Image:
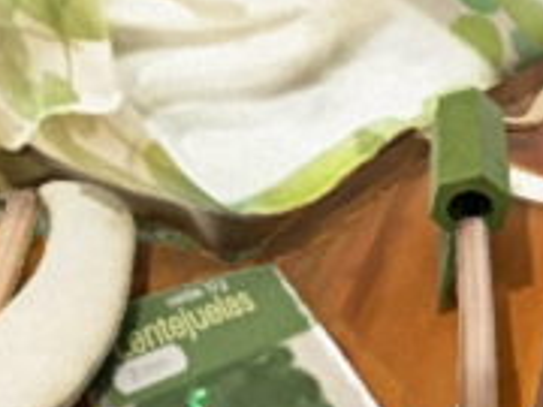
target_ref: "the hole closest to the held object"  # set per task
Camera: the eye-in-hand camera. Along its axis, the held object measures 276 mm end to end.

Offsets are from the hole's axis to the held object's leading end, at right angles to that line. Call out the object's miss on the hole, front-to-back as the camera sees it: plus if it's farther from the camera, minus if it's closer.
+3 mm
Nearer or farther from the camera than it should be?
farther
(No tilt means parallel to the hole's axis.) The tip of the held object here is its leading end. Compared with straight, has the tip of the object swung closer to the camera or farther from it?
farther
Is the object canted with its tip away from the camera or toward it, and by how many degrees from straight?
Tip away from the camera, 6.4°
